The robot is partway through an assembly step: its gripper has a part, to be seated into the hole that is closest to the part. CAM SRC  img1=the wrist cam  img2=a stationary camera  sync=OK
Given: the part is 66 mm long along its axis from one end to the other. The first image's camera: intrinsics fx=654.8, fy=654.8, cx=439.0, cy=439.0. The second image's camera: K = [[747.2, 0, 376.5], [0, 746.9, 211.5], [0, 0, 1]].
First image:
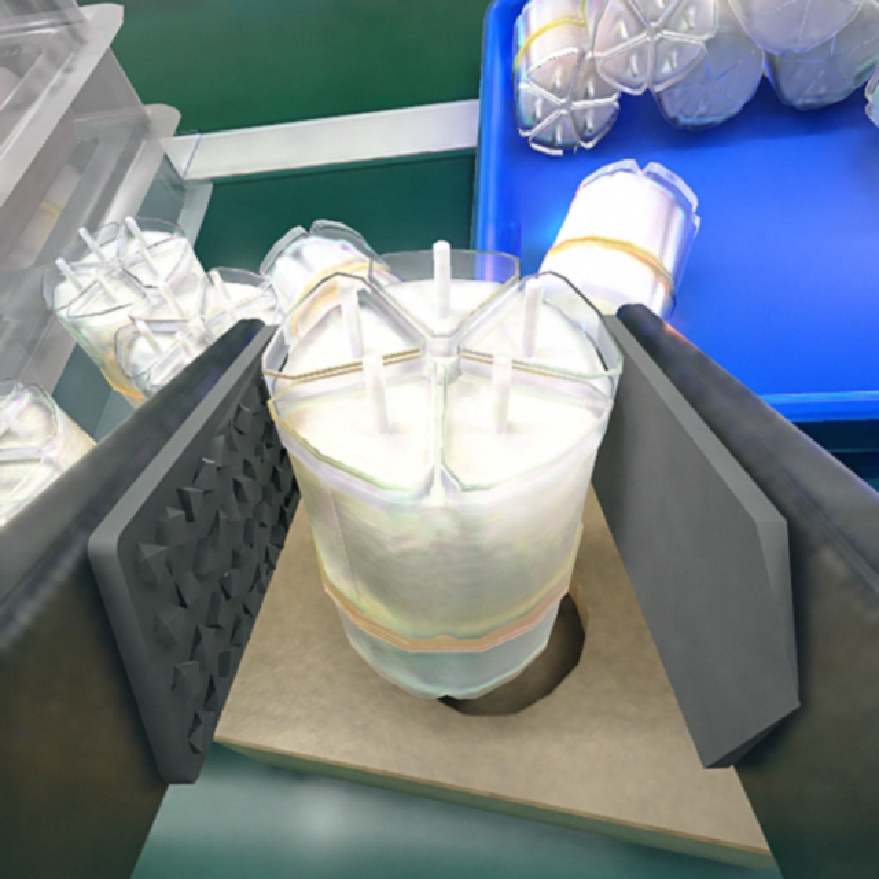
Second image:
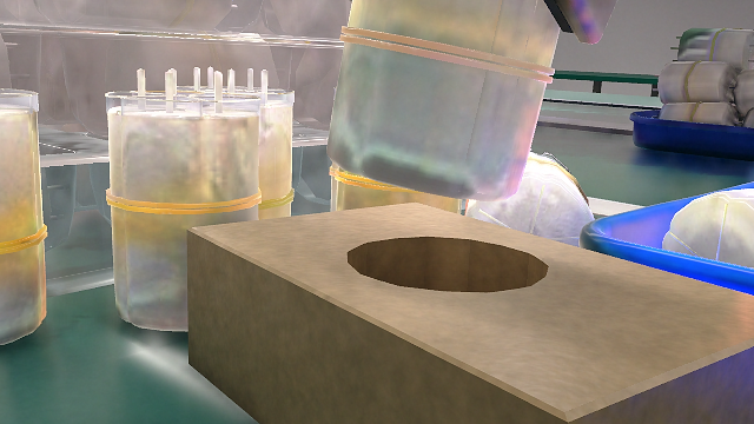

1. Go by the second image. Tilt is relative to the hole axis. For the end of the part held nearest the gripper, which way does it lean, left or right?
right

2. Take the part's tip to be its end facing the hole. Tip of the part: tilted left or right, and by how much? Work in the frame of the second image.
Left by 9°

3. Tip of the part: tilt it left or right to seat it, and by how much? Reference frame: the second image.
Right by 9°

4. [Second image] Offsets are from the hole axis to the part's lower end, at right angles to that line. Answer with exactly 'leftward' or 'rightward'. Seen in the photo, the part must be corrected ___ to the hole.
rightward

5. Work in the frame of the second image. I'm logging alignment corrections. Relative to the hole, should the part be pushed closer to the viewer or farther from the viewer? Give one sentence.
It should be pushed closer to the viewer.
